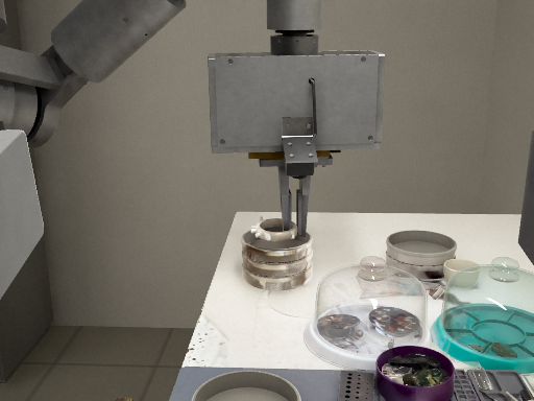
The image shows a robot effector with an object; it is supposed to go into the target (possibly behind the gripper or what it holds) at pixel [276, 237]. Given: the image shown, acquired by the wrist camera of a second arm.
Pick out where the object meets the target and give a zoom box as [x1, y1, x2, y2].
[220, 150, 350, 280]
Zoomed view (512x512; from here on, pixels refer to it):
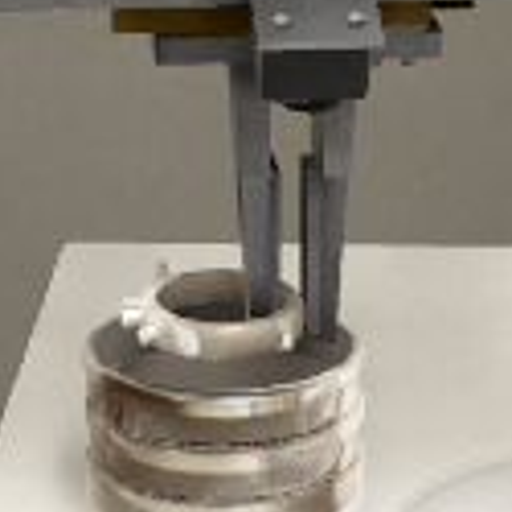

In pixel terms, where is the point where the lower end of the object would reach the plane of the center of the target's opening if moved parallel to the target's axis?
(221, 342)

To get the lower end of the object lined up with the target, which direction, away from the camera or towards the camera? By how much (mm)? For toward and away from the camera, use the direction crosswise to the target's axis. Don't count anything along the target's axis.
Hard to tell from this view: somewhere between 8 mm towards and 5 mm away. A closer look or another angle would help.

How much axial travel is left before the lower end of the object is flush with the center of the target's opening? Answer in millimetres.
3 mm

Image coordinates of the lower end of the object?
(221, 330)

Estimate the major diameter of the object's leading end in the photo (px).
161 px

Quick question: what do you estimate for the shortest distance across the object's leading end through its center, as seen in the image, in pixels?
63 px

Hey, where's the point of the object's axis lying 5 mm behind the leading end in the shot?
(221, 311)

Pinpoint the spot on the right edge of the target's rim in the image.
(354, 342)

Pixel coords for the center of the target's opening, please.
(222, 343)

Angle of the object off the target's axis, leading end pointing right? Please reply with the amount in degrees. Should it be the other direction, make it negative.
0

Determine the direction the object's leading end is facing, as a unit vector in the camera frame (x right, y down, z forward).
[0.00, 0.94, 0.34]
